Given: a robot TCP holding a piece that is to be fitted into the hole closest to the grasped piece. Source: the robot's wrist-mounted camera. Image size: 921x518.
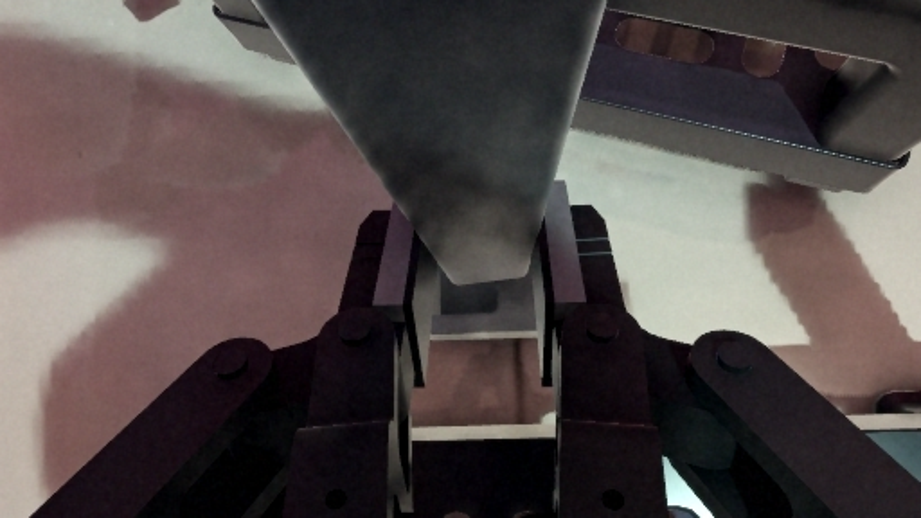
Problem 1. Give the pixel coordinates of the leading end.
(485, 243)
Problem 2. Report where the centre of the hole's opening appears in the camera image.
(458, 275)
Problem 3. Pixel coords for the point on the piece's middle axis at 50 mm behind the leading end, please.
(478, 201)
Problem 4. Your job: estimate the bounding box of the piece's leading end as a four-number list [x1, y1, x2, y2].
[442, 200, 528, 286]
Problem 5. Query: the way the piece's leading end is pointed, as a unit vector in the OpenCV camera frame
[0.06, 0.14, 0.99]
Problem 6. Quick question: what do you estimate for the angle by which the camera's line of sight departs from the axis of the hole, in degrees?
12 degrees
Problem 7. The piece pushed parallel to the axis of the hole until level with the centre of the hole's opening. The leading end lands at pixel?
(488, 248)
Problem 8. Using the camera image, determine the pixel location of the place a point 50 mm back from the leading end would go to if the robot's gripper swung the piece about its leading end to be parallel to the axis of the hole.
(454, 200)
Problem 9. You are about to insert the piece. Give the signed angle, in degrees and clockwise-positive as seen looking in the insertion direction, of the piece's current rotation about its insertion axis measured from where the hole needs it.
-5°
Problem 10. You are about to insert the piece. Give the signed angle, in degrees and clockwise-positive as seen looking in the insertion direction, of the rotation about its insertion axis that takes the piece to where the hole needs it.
+5°
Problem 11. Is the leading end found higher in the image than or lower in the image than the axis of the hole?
higher
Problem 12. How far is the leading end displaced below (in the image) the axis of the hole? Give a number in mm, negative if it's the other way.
-7.7
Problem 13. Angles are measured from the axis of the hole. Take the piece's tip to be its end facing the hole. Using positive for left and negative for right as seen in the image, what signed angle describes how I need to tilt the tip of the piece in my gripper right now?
-5°
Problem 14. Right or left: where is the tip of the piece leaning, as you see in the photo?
left
